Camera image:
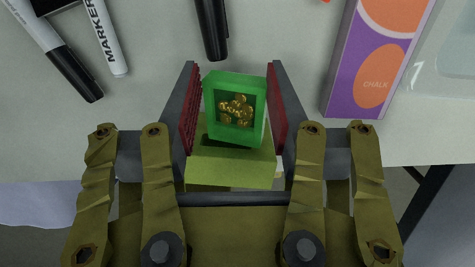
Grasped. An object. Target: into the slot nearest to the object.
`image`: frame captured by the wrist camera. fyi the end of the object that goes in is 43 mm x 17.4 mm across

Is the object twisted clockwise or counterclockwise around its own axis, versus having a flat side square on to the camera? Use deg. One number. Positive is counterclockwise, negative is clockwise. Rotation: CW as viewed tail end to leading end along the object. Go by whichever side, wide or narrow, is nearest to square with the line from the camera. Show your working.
Across its leading end, its midline runs from (211, 132) to (261, 142)
Square to the camera, that would run from (210, 137) to (262, 137)
So it's rolled about 16° clockwise
Final answer: -16

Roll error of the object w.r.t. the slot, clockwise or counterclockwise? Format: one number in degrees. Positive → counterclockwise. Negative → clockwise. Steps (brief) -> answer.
Across its leading end, its midline runs from (211, 132) to (261, 142)
Matched to the slot, that would run from (210, 137) to (262, 137)
So it's rolled about 15° clockwise
Final answer: -15

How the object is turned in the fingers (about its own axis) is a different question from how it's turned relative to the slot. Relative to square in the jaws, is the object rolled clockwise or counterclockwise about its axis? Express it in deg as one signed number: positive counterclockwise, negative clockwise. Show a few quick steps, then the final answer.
Across its leading end, its midline runs from (211, 132) to (261, 142)
Square in the fingers, that would run from (210, 137) to (262, 137)
So it's rolled about 17° clockwise
Final answer: -17

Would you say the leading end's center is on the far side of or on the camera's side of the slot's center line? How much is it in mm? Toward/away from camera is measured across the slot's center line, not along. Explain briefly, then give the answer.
Leading end at (236, 137), slot at (227, 141)
Gap along the axis ≈ 4.3 mm
Pushed straight in, it lands at (235, 141)
Its miss has a component of 0.2 px away from the camera
Scale that way ≈ 0.68 px/mm
Offset = 0.2 / 0.68 = 0.3 mm
Final answer: 0.3 mm to the far side

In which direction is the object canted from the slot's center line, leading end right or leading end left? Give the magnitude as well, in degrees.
5° right

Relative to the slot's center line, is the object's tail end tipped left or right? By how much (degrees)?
5° left

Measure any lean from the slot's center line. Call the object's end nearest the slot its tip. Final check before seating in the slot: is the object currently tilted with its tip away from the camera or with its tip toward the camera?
It is tilted with its tip 10° away from the camera.

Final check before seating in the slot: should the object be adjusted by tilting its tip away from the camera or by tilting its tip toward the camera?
It should be adjusted by tilting its tip 10° toward the camera.

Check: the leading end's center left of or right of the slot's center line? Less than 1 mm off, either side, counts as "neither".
right

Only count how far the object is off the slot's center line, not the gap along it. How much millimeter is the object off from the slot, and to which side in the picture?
6.8 mm to the right

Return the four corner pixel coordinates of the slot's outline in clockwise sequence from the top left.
(202, 133), (253, 137), (254, 149), (199, 145)

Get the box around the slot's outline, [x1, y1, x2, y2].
[199, 133, 254, 149]

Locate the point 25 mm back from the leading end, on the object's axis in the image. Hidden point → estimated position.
(236, 113)

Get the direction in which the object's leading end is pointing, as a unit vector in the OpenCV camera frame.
[0.00, 0.74, 0.68]
